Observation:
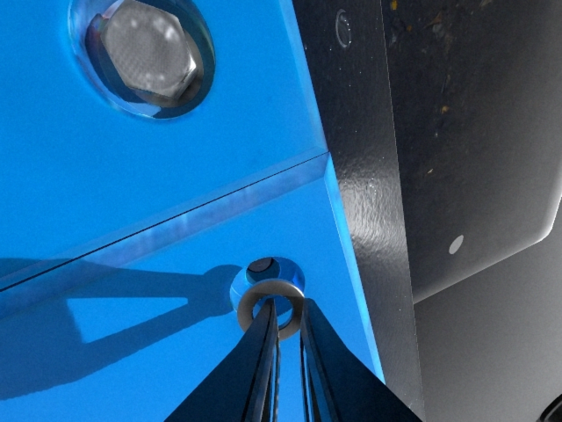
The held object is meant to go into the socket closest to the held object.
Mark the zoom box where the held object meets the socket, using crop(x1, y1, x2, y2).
crop(190, 200, 340, 350)
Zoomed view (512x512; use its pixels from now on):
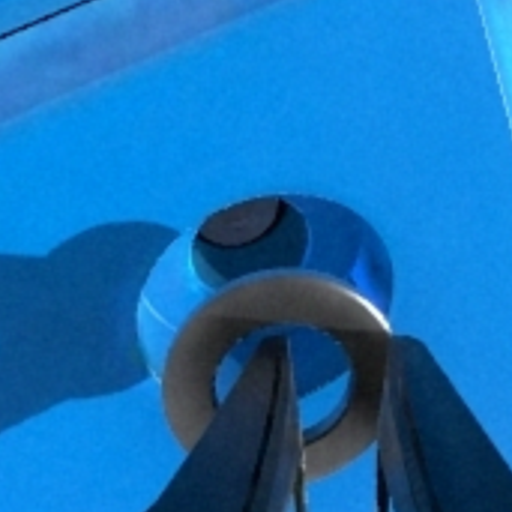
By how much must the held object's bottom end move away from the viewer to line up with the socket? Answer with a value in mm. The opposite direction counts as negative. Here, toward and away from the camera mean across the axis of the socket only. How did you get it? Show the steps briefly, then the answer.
Leading end at (282,373), socket at (270,308)
Gap along the axis ≈ 18.4 mm
Pushed straight in, it lands at (255,281)
Its miss has a component of 30.8 px toward the viewer
Scale that way ≈ 5.19 px/mm
Offset = 30.8 / 5.19 = 5.9 mm
So: 5.9
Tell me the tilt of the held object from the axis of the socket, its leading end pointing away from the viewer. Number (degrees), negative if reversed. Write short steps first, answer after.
If it were straight, the held object would be seen about 47° from end-on
It's seen about 37° from end-on
Its back end leans 47 - 37 = 10° toward the viewer, so its leading end points away from the viewer
So: 10
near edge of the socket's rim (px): (238,203)
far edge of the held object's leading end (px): (309,469)
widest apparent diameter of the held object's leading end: 237 px
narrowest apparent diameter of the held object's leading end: 205 px
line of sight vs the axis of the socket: 42°
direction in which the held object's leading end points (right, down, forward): [-0.11, -0.20, 0.97]
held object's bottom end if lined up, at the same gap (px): (299,403)
